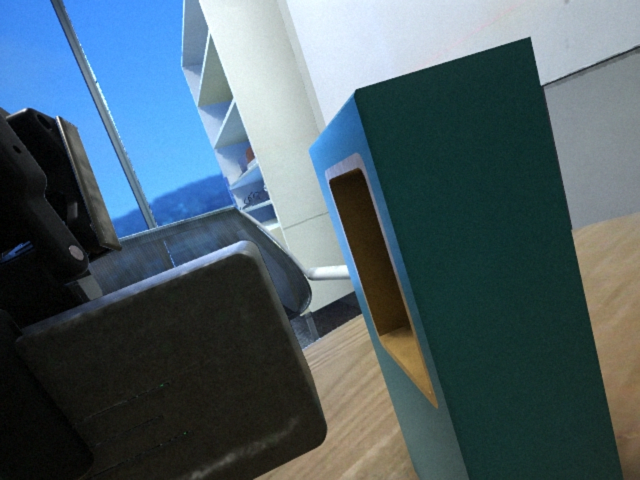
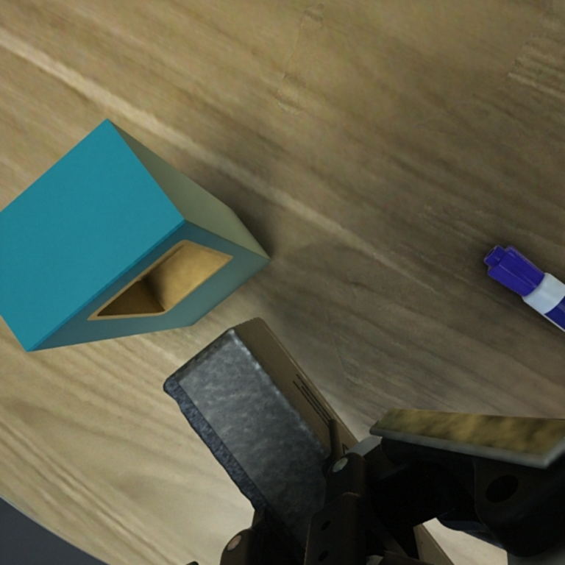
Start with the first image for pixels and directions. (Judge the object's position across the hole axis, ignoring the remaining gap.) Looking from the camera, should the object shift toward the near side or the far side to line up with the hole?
Near side
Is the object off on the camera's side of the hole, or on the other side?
the other side
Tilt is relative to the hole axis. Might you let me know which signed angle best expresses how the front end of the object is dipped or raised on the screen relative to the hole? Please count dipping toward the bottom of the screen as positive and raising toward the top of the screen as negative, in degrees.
-2°
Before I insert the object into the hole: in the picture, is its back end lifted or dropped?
Dropped
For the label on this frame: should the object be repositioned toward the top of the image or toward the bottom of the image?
Top
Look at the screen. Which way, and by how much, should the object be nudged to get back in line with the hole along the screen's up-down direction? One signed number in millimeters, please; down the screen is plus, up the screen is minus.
-5.0 mm
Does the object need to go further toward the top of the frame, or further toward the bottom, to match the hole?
Further toward the top
